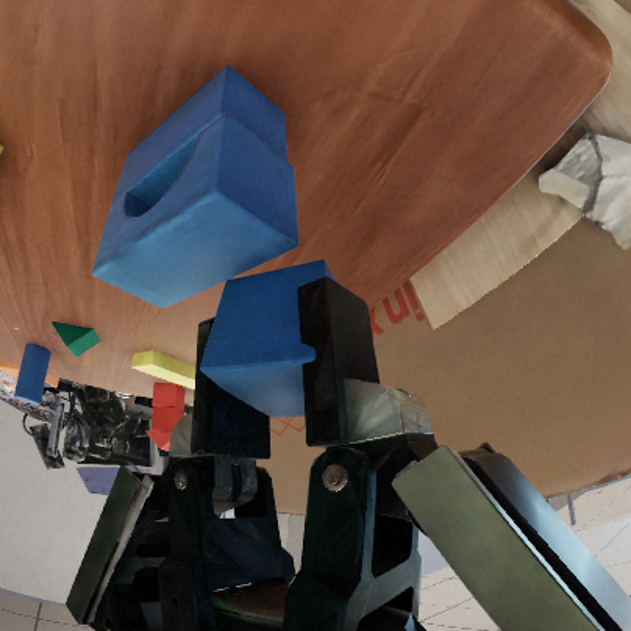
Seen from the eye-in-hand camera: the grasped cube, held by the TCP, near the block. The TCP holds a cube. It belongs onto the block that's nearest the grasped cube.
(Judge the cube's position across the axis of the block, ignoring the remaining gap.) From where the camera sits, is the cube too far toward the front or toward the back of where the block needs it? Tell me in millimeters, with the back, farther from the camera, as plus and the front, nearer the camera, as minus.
+5.6 mm

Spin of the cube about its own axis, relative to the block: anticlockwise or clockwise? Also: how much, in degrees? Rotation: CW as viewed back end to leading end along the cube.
14.9° clockwise

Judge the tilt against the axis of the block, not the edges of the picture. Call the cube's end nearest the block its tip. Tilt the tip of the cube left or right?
Left

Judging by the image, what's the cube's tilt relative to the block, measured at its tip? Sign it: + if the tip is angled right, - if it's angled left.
9.9°

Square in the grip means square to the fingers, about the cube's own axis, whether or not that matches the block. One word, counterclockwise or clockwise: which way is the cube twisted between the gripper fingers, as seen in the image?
clockwise

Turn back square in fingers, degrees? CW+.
-12.3°

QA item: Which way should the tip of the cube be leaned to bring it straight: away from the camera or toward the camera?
The tip should be leaned 10.7° toward the camera.

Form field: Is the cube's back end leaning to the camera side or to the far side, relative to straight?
The back end leans 10.7° to the camera side.

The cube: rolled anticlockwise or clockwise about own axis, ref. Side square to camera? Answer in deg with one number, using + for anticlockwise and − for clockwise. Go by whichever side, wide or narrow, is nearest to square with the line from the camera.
28.4

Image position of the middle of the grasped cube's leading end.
(295, 302)

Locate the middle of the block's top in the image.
(183, 264)

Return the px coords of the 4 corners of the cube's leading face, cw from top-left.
(225, 279), (324, 257), (360, 322), (272, 337)

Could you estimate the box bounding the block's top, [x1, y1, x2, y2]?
[89, 191, 301, 309]

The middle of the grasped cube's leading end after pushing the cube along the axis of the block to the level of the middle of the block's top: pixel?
(294, 279)

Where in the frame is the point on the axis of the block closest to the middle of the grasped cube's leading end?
(179, 288)

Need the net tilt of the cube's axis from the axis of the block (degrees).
14.5
